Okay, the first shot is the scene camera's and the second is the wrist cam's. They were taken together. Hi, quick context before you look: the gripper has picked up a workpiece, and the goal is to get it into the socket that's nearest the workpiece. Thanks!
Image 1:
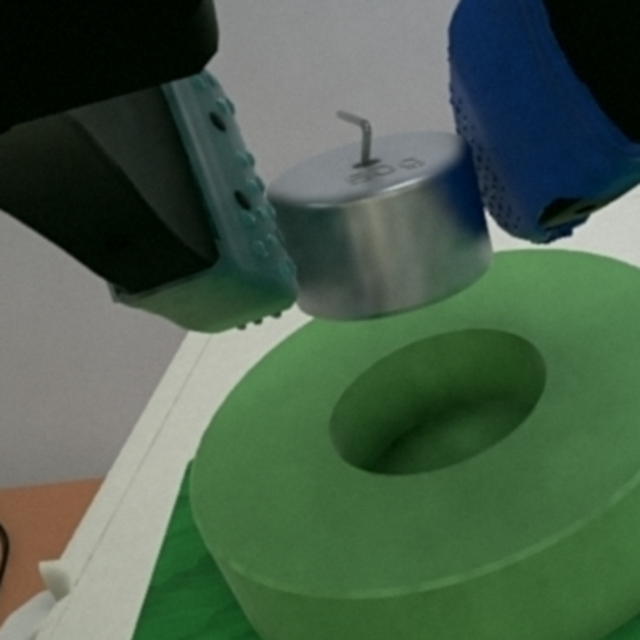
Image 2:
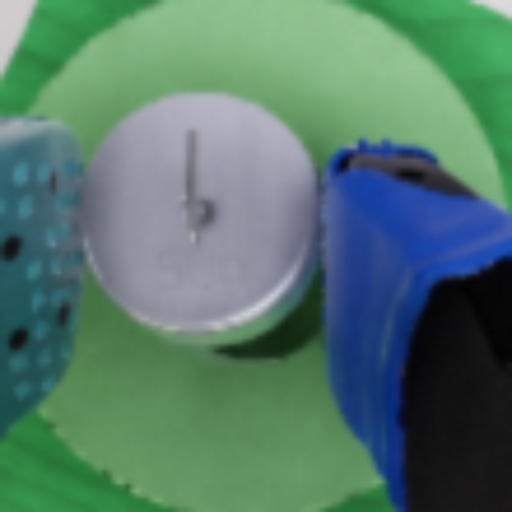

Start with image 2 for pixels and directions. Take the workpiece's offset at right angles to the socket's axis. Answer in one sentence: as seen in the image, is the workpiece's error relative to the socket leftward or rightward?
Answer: Its error is rightward.

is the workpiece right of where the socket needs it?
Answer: yes

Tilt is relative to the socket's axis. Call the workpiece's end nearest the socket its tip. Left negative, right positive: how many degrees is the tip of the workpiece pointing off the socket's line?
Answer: -9°

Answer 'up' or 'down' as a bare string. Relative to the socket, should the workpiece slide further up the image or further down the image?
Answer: down

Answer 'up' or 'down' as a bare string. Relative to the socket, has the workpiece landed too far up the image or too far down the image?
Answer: up

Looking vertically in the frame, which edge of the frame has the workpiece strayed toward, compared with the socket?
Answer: The top edge

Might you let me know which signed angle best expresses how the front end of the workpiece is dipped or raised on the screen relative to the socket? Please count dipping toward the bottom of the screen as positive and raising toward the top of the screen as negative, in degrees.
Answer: +8°
